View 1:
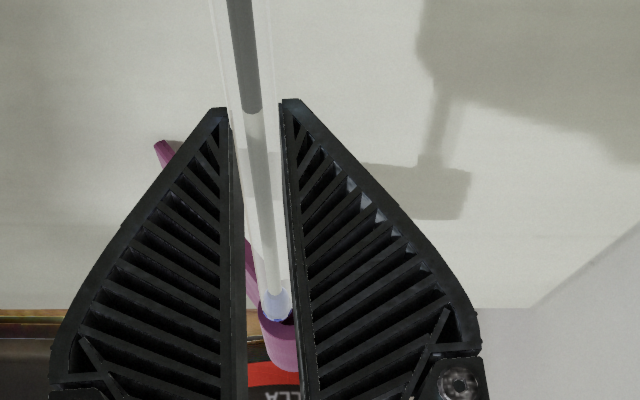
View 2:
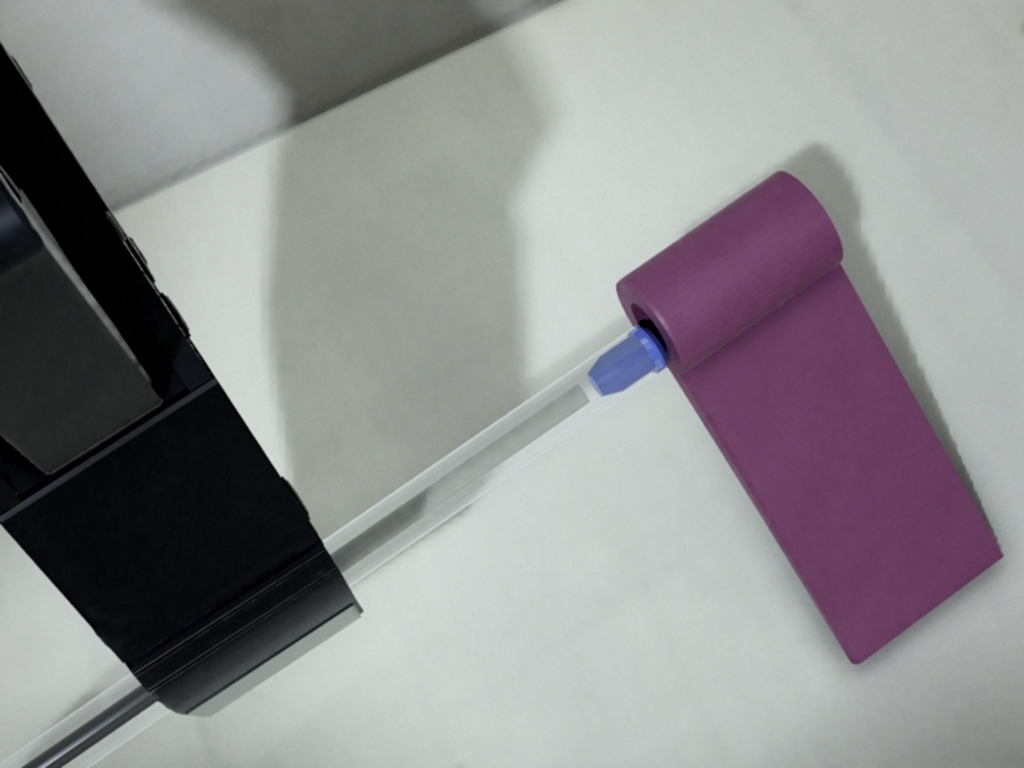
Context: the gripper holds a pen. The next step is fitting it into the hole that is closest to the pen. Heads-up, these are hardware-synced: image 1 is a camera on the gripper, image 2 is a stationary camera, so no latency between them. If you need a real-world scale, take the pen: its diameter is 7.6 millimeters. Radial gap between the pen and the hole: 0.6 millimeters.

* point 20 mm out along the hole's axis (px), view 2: (538, 405)

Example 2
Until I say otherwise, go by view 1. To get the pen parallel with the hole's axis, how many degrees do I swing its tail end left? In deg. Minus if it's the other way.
1

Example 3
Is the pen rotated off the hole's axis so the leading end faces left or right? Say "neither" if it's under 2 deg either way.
neither
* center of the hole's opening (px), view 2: (648, 328)
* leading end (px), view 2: (656, 343)
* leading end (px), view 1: (277, 308)
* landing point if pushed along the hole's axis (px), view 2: (660, 339)
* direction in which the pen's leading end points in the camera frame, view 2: [0.82, -0.56, 0.12]
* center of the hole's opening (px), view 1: (290, 308)
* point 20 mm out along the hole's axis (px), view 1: (285, 279)
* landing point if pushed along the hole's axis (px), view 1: (277, 309)
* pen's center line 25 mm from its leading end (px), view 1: (272, 268)
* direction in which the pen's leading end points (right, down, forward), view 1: [0.00, 0.48, 0.88]

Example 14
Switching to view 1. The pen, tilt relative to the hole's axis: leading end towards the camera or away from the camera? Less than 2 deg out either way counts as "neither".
neither

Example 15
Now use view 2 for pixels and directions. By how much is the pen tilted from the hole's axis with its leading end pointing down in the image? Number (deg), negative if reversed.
0
